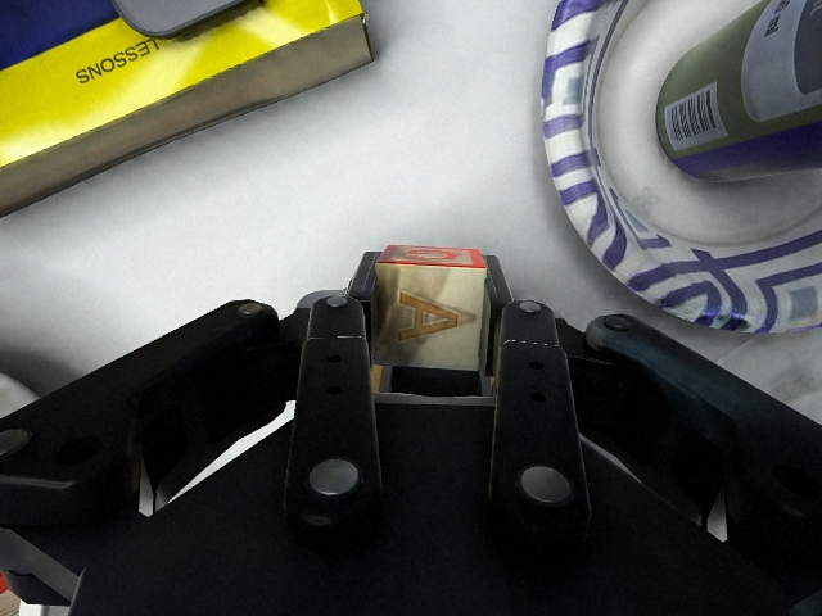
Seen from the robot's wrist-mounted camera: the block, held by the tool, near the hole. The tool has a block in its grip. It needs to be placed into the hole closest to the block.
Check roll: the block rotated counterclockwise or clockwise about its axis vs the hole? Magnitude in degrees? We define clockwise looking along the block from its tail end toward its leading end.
clockwise, 1°
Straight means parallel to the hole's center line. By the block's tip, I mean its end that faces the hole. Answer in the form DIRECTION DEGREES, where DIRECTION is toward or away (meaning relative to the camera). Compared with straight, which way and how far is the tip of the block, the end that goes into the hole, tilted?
toward 15
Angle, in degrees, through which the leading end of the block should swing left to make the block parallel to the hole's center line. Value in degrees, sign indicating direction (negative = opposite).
+1
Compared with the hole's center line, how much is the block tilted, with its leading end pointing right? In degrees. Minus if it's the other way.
+1
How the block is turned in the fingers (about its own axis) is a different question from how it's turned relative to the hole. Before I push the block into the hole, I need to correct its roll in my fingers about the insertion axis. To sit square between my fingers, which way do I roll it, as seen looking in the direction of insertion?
Counterclockwise
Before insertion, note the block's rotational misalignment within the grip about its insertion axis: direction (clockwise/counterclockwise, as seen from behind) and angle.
Clockwise, 2°
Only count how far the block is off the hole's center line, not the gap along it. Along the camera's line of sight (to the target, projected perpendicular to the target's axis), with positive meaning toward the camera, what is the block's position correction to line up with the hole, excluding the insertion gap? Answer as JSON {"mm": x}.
{"mm": 2.1}
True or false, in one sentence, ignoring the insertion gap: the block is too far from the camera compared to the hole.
True, it is too far from the camera.
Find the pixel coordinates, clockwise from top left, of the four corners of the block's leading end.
[384, 331], [472, 336], [478, 372], [372, 365]
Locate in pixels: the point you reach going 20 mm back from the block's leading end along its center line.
[430, 288]
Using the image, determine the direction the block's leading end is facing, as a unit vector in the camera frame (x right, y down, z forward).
[-0.04, 0.96, 0.29]
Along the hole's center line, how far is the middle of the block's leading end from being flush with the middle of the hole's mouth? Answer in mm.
16.8 mm
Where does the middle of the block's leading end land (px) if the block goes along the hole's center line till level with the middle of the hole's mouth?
[424, 390]
